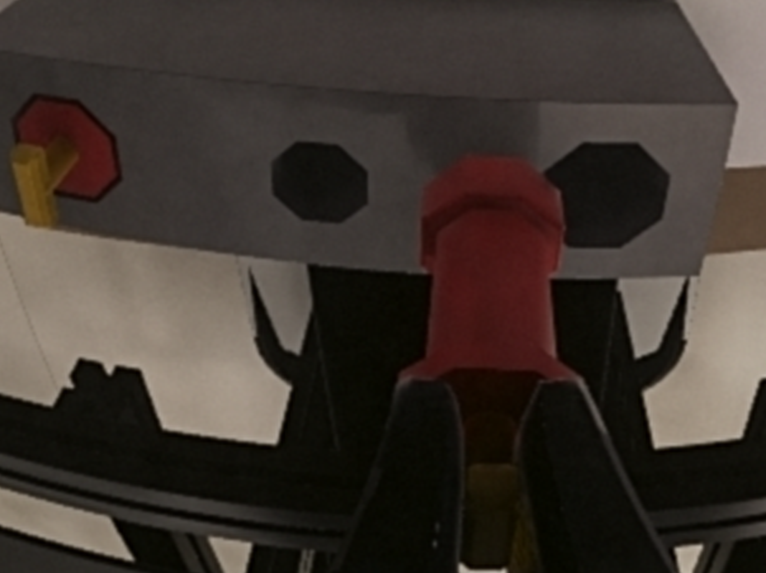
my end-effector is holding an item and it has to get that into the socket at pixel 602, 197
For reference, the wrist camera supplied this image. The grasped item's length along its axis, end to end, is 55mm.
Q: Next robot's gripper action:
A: Shift the item 17.0 mm right and 10.7 mm to the far side. Then slide it straight in.
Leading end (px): (490, 207)
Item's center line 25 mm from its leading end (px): (490, 329)
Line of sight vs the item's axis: 36.6°
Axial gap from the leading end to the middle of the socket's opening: 13.3 mm
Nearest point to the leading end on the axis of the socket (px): (614, 248)
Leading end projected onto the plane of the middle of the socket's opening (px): (489, 158)
